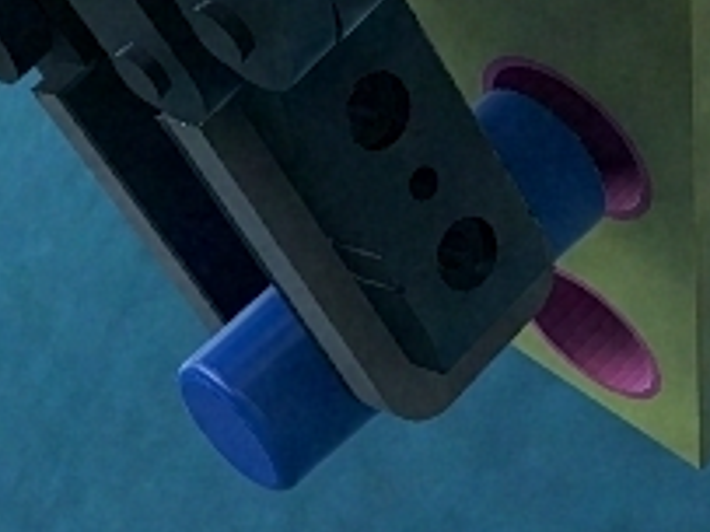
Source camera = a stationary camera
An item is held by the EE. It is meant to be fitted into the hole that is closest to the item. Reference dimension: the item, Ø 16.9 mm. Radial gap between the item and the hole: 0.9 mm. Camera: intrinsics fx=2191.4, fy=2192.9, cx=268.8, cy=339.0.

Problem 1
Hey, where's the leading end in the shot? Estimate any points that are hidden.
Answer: (542, 158)
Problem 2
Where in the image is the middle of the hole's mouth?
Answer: (565, 139)
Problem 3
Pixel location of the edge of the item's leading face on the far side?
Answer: (515, 186)
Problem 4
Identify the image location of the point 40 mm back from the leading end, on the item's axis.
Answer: (250, 414)
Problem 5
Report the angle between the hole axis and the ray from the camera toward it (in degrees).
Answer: 64°
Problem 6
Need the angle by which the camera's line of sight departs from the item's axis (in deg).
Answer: 62°
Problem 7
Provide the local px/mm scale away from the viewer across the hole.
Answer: 4.4
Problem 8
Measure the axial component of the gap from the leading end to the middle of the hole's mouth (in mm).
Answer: 3.3 mm
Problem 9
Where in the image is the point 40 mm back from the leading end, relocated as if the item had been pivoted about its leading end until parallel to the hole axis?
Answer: (269, 442)
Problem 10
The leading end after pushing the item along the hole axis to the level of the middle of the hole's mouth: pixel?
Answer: (563, 136)
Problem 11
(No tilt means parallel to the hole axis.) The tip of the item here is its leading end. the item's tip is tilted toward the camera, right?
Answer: no
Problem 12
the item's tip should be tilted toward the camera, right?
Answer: yes
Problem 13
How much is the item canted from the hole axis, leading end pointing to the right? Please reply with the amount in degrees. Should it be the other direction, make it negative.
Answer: 4
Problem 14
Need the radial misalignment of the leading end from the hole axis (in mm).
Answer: 0.4 mm
